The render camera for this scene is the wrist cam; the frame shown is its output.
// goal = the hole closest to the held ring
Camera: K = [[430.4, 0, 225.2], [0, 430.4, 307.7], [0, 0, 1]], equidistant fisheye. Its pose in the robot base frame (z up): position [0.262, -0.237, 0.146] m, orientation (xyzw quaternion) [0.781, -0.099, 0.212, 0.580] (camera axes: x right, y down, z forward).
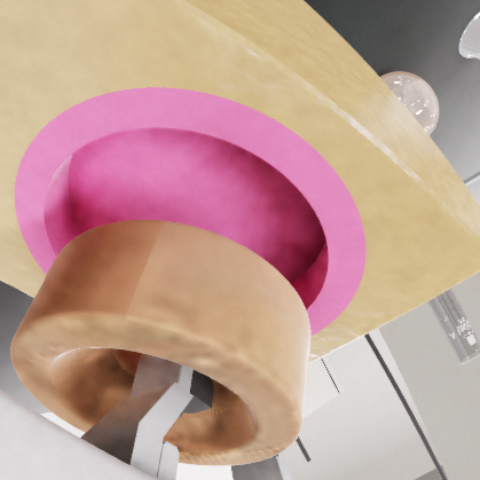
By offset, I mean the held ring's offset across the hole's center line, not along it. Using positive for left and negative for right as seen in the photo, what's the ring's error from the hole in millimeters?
-4.9 mm

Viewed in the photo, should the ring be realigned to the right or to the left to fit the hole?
Left

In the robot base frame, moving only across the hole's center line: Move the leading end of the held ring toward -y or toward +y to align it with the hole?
+y

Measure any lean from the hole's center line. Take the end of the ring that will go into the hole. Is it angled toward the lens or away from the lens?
Away from the lens

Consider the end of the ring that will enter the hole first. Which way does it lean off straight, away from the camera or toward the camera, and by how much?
Away from the camera, 3°

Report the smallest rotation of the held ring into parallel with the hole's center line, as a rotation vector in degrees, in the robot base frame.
[2, 0, 2]

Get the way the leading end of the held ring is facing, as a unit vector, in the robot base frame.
[0.59, -0.35, -0.73]

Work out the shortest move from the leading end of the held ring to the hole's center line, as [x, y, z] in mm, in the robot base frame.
[0.2, 13.7, -5.3]

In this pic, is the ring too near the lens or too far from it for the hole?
Too far

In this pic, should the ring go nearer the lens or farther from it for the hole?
Nearer
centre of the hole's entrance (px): (178, 257)
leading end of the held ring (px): (175, 322)
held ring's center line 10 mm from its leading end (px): (167, 350)
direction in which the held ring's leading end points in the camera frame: [0.17, -0.76, 0.63]
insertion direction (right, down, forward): [0.17, -0.79, 0.59]
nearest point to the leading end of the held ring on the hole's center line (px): (167, 291)
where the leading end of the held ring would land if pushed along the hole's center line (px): (185, 289)
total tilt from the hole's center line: 3 deg
